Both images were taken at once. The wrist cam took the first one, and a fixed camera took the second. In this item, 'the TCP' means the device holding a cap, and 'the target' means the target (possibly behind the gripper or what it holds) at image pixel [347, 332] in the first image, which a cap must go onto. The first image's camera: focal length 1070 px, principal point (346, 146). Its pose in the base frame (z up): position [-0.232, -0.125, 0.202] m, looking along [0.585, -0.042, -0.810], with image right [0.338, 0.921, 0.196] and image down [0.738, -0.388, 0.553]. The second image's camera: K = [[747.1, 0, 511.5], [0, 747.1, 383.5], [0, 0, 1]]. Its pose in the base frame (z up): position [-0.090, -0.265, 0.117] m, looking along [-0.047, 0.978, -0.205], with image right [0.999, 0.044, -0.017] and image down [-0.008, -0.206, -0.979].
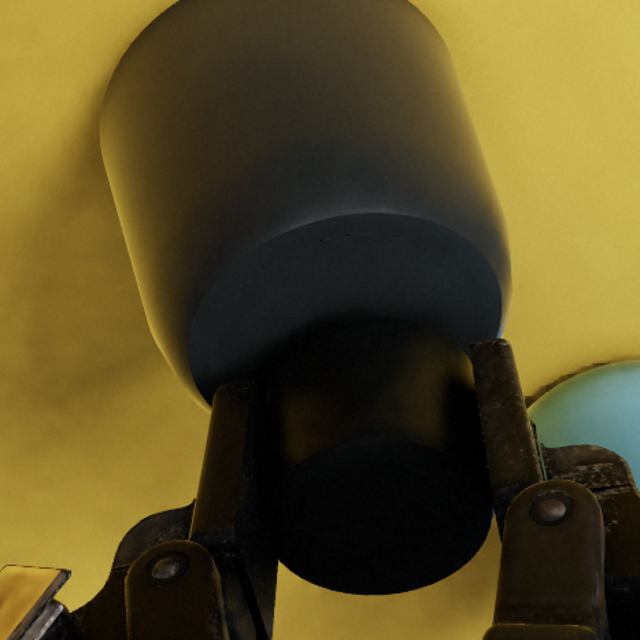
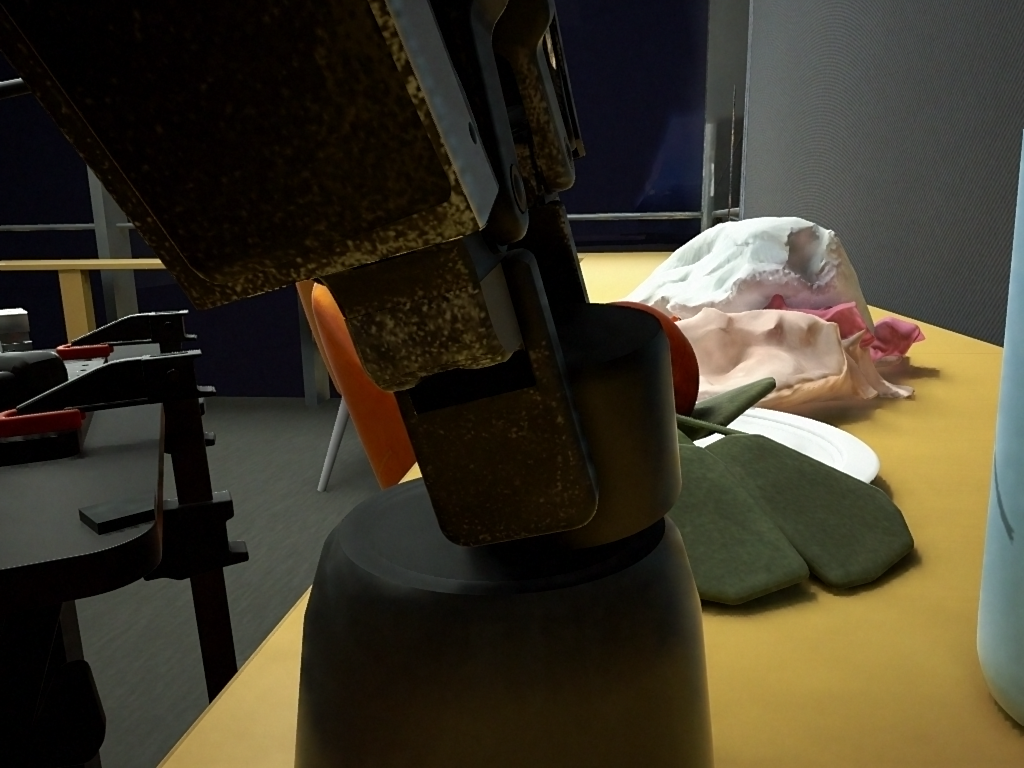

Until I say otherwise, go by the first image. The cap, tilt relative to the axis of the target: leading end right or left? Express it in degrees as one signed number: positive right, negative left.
9

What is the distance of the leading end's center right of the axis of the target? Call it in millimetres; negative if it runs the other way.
1

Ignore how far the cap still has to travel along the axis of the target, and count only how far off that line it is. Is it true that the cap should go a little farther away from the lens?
No

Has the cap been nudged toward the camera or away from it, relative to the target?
Away from it

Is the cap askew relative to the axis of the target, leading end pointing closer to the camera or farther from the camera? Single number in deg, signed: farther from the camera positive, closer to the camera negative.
5

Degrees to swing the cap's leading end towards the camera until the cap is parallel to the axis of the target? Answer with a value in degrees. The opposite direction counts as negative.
5
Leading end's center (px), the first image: (372, 398)
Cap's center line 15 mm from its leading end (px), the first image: (376, 463)
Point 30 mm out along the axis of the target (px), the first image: (385, 468)
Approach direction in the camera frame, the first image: [-0.20, -0.55, 0.81]
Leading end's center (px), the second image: (567, 488)
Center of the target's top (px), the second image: (501, 522)
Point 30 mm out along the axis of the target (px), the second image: (497, 348)
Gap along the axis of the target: 6 mm
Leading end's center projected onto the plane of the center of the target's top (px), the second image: (567, 523)
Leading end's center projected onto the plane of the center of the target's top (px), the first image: (365, 372)
